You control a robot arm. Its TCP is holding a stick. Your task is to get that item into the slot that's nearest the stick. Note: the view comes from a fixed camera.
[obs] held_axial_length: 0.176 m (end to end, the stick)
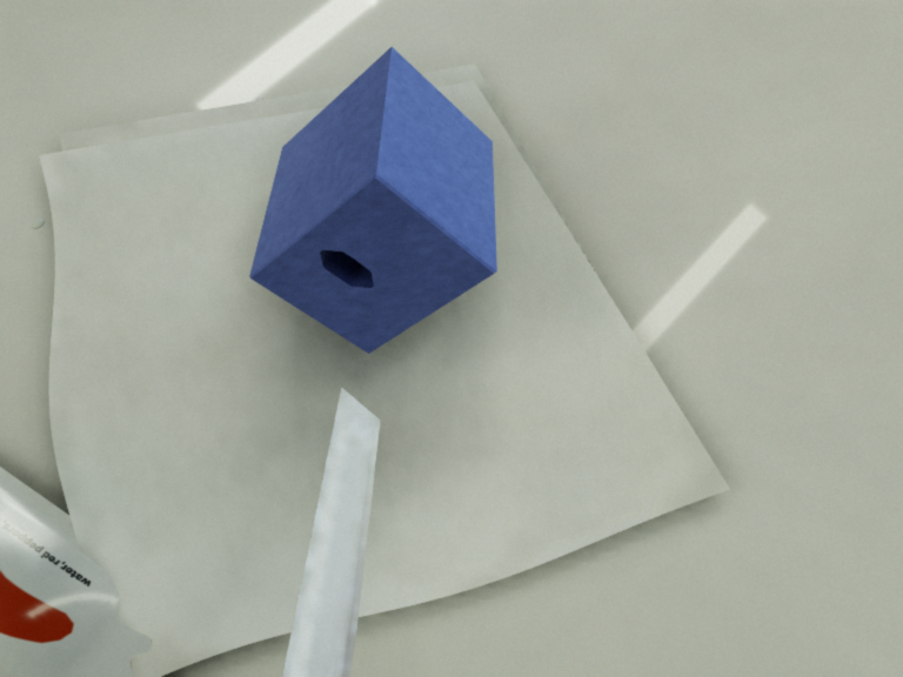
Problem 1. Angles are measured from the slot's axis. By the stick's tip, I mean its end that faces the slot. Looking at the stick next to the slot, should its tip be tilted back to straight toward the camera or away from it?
Its tip should be tilted back toward the camera.
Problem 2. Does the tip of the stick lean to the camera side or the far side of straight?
It leans to the far side, by 21°.
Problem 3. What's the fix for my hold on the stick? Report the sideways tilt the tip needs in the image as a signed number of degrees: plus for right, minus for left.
-2°
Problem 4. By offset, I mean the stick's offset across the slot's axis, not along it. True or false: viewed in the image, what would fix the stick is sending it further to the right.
False
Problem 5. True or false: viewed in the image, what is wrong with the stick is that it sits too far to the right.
True
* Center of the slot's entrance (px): (347, 269)
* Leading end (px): (361, 404)
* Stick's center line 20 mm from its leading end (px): (348, 483)
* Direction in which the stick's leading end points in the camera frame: [-0.01, -0.47, 0.88]
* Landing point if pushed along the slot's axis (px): (375, 270)
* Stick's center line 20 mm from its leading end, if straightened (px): (348, 518)
